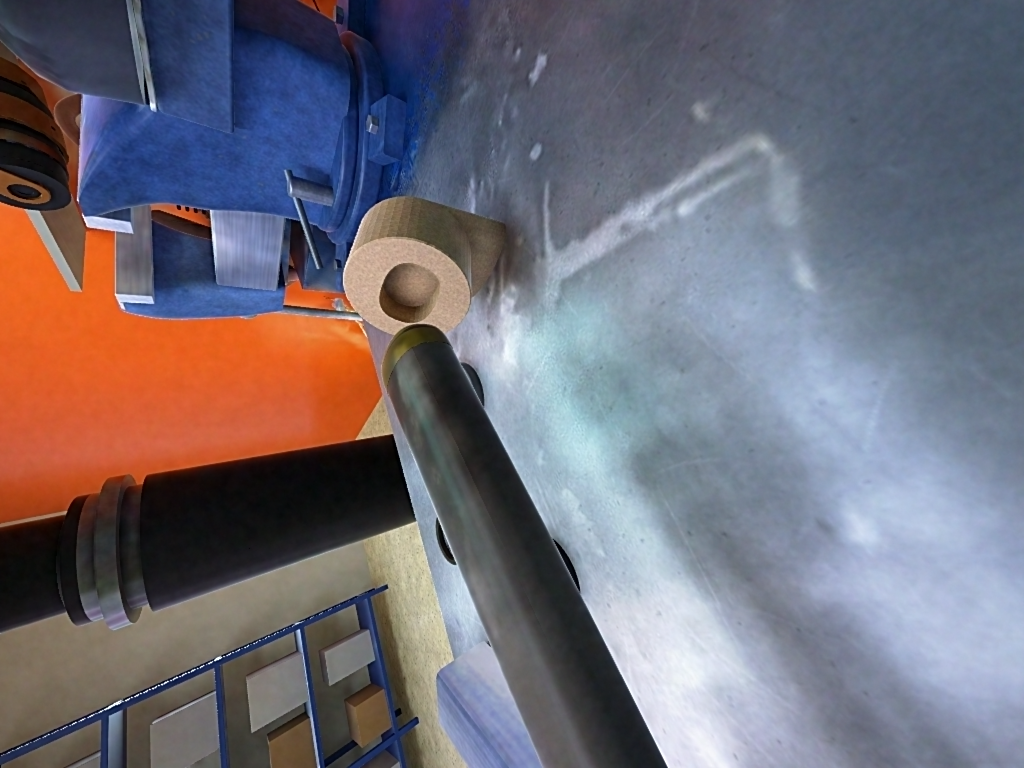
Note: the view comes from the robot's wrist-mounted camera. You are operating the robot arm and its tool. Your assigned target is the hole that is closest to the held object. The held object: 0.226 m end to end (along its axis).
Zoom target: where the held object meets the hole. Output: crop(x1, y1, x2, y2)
crop(140, 218, 690, 768)
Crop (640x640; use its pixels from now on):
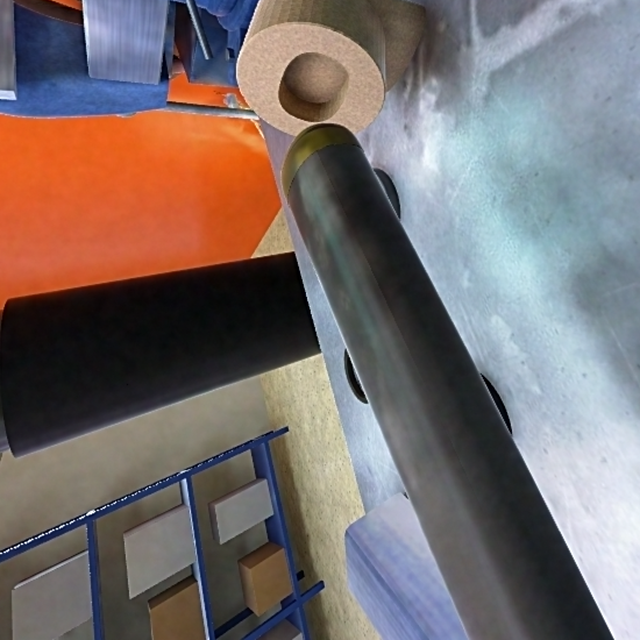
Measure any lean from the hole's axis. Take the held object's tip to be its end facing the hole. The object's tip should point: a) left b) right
b
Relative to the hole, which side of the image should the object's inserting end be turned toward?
Right
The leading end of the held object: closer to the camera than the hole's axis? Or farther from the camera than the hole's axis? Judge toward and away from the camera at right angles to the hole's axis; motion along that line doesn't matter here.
Closer
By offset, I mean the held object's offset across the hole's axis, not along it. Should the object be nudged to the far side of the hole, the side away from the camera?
Yes
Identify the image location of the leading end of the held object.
[314, 154]
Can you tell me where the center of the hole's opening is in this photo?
[313, 90]
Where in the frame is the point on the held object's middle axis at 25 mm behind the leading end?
[344, 217]
